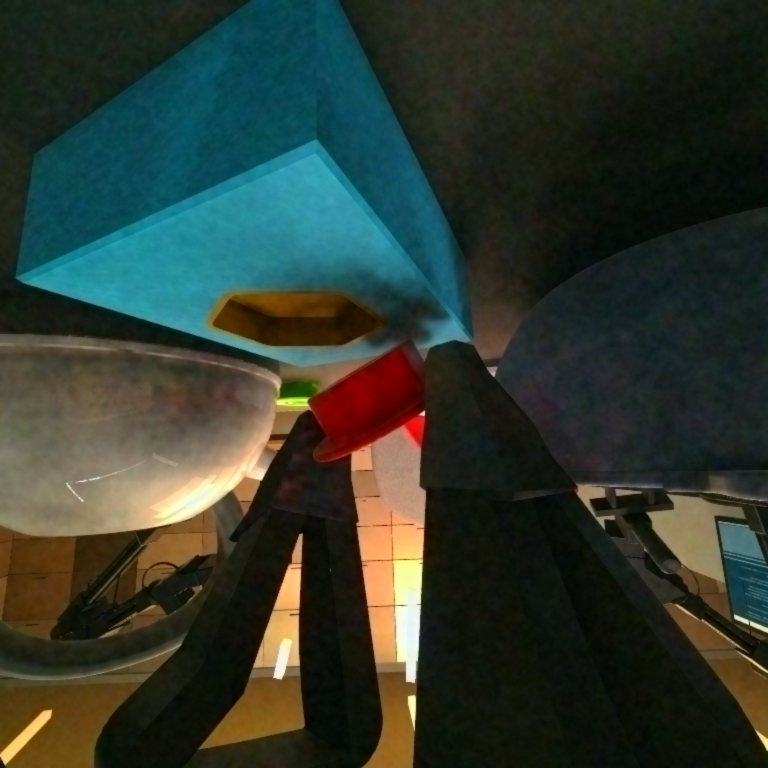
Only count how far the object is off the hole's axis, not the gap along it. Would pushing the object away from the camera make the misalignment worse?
Yes
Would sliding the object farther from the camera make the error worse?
Yes
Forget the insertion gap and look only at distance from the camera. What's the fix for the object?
Move it toward the camera.
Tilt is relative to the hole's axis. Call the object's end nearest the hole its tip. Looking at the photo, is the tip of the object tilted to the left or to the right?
To the left.
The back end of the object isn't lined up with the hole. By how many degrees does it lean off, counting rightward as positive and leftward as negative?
+31°
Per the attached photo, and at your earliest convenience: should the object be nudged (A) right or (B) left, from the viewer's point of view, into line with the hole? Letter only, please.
B
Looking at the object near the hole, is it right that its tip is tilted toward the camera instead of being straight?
Yes
